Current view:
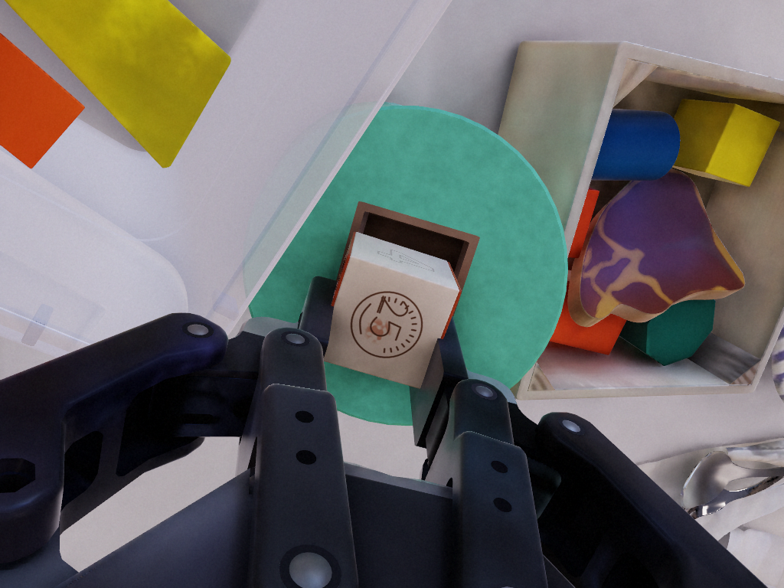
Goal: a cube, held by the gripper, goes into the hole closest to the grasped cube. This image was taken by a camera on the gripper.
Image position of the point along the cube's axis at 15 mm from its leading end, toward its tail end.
(387, 307)

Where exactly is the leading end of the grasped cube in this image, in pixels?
(386, 290)

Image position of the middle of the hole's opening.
(401, 276)

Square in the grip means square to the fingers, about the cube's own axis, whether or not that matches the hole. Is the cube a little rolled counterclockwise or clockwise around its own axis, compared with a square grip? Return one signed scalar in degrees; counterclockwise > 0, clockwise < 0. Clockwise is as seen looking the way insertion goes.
-1.2

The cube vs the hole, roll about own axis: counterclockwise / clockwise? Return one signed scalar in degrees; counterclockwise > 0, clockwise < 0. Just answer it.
-2.6

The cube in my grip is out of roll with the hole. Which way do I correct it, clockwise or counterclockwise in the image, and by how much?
Counterclockwise, by 2.6°.

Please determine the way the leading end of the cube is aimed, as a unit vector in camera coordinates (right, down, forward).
[-0.03, -0.30, 0.95]

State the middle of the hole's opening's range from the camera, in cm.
17.5 cm

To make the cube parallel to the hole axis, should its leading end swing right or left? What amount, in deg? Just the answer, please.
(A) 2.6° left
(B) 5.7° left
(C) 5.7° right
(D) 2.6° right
C

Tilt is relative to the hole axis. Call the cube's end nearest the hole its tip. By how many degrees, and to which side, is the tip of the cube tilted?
5.7° to the left

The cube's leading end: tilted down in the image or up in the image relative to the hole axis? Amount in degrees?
4.6° up

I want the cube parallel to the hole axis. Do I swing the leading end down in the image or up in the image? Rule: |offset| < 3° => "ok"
down

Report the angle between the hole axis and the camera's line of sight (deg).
11.8

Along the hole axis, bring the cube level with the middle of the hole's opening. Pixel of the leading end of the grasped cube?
(386, 288)

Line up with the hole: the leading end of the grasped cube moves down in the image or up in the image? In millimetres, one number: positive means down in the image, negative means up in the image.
-4

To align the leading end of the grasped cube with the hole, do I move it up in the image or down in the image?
up

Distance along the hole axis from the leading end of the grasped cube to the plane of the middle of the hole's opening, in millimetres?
Unclear from nearly end-on: roughly 0 to 18 mm. A side view would help.

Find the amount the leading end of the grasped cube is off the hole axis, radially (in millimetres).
6
